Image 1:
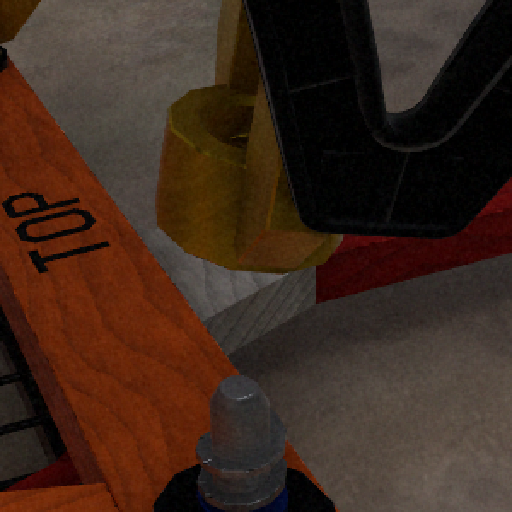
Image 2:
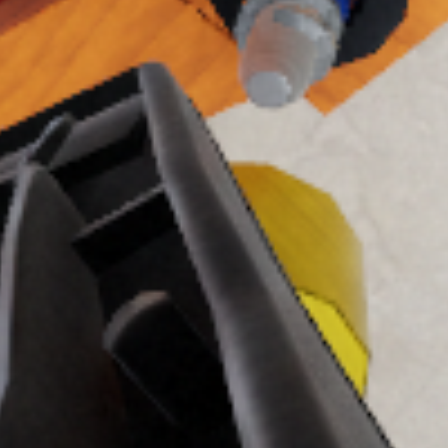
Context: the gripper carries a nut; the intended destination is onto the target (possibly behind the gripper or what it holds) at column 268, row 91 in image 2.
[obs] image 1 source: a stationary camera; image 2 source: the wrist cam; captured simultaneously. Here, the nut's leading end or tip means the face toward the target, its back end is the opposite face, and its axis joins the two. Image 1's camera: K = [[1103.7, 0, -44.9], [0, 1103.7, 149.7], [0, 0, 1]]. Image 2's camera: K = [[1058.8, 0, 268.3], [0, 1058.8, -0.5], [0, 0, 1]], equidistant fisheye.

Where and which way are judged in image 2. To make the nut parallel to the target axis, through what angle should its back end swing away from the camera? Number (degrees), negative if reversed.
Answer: 6

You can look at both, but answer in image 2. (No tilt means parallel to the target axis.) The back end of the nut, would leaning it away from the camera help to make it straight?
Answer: Yes

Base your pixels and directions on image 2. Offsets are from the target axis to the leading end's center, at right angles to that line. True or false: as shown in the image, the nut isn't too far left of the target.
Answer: True

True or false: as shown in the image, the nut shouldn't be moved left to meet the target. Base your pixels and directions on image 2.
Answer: False

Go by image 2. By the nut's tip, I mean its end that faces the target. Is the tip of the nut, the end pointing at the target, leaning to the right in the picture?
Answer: No

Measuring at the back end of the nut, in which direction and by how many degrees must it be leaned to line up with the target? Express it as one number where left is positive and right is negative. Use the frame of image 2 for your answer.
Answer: +8°
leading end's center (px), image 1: (245, 223)
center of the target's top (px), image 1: (238, 386)
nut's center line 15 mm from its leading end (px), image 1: (265, 115)
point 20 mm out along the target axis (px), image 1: (233, 262)
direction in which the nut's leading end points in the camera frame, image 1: [-0.03, 0.87, 0.48]
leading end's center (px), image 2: (232, 262)
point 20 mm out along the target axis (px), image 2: (227, 212)
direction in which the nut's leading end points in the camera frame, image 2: [0.02, -0.43, 0.90]
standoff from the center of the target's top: 26 mm
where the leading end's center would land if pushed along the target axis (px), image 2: (285, 94)
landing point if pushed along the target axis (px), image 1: (251, 391)

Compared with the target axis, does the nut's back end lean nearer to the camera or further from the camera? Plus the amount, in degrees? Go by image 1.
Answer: 0°
